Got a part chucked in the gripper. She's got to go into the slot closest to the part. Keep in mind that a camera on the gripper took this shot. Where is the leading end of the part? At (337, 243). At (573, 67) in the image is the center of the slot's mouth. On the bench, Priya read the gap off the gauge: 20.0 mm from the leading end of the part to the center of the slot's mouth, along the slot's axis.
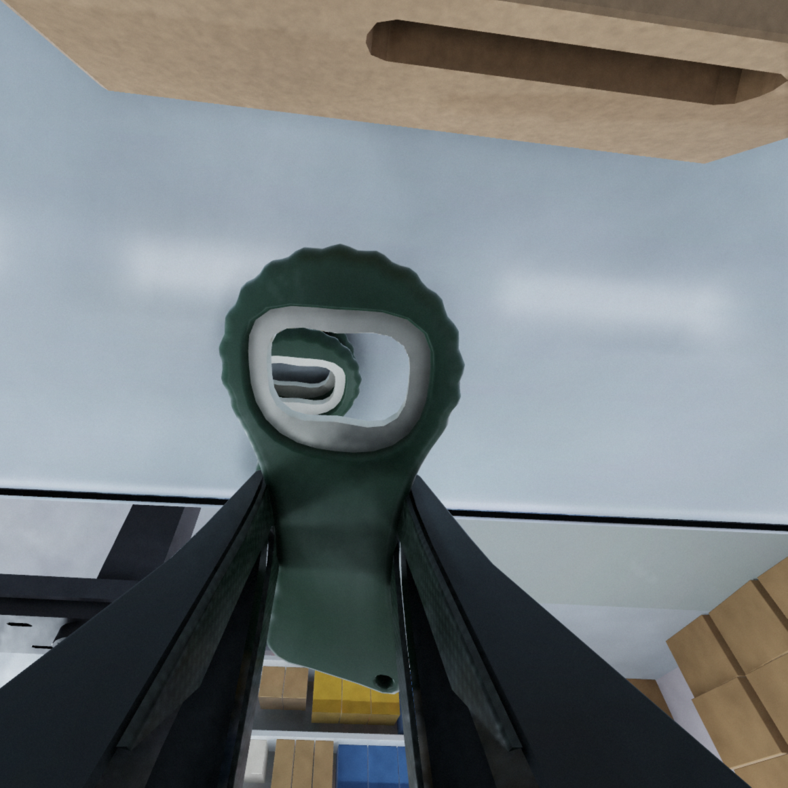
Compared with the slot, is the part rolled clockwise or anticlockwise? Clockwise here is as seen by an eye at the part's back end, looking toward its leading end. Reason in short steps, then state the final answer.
Across its leading end, its midline runs from (294, 242) to (382, 244)
Matched to the slot, that would run from (292, 243) to (382, 243)
So it's rolled about 11° anticlockwise
So: anticlockwise
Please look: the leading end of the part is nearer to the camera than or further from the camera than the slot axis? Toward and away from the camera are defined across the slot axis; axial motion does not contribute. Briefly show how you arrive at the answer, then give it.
Leading end at (337, 243), slot at (573, 67)
Gap along the axis ≈ 20.0 mm
Pushed straight in, it lands at (348, 114)
Its miss has a component of 52.7 px further from the camera
Scale that way ≈ 3.39 px/mm
Offset = 52.7 / 3.39 = 15.5 mm
So: further
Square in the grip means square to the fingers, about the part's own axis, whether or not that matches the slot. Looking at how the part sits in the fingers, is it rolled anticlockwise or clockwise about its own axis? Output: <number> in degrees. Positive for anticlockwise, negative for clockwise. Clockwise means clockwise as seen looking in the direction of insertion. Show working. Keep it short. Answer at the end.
Across its leading end, its midline runs from (294, 242) to (382, 244)
Square in the fingers, that would run from (292, 243) to (382, 243)
So it's rolled about 10° anticlockwise
So: 10
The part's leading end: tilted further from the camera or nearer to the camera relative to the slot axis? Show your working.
Leading end at (337, 243)
50 mm back along its center line: (340, 489)
If it were straight, that would be at (314, 516)
The difference has a component of 27.1 px further from the camera
At about 2.75 px/mm, that's 27.1 / 2.75 = 9.9 mm
Its back end leans asin(9.9 / 50) = 11° that way, so its leading end points nearer to the camera
So: nearer
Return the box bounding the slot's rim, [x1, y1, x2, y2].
[367, 19, 786, 104]
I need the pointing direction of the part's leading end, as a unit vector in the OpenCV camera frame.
[0.00, -0.94, -0.35]
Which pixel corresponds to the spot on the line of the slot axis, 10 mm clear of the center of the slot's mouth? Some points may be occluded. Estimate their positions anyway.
(558, 160)
